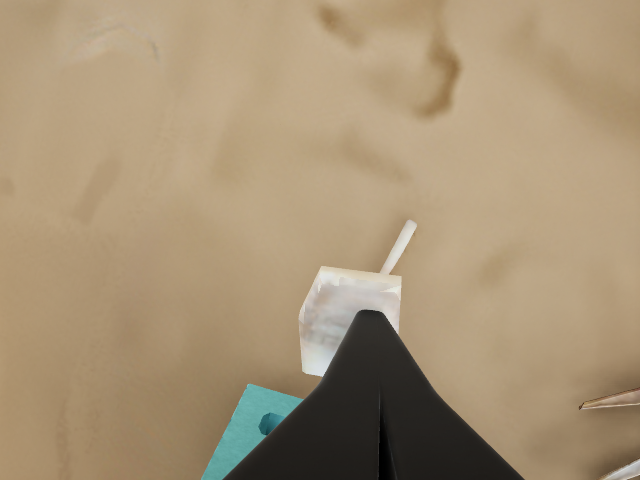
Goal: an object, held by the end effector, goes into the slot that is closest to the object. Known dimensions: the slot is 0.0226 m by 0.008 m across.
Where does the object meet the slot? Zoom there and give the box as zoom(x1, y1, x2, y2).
zoom(110, 150, 440, 480)
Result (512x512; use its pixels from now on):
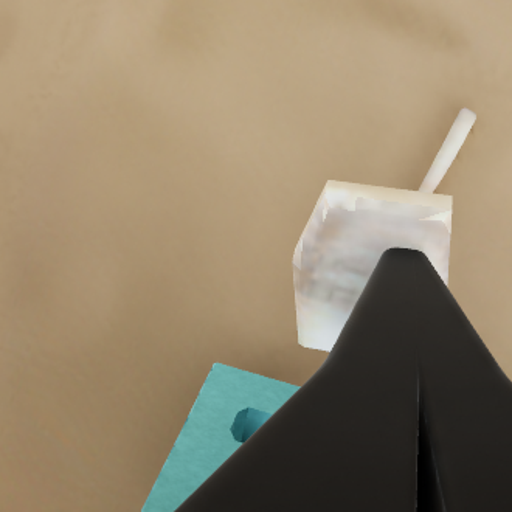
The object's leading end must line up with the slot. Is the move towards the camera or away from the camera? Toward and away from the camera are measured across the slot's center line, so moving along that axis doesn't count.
Away
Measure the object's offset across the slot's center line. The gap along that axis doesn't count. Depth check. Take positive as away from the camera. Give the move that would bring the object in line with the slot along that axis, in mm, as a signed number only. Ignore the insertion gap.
+10.5
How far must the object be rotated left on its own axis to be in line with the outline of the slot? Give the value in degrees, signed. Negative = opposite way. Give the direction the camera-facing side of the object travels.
4.8
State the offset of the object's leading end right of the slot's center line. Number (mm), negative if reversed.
2.8
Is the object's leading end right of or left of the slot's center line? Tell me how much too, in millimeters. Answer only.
Right, 2.8 mm
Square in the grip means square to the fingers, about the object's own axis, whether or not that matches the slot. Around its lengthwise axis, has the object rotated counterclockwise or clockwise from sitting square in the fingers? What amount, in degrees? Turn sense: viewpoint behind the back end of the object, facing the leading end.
Clockwise, 2.9°
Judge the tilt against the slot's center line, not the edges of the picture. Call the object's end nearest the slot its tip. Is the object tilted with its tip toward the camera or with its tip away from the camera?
It's tilted 10.6° with its tip away from the camera.
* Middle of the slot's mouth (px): (302, 441)
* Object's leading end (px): (347, 348)
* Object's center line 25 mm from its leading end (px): (392, 202)
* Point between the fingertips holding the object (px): (400, 286)
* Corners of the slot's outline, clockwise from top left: (240, 404), (376, 444), (369, 481), (226, 438)
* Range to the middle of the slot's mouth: 14.2 cm
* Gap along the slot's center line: 26.8 mm
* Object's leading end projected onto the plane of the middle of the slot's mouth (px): (307, 497)
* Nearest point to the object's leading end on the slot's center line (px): (339, 299)
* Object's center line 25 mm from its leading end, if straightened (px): (392, 182)
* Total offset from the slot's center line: 10.9 mm
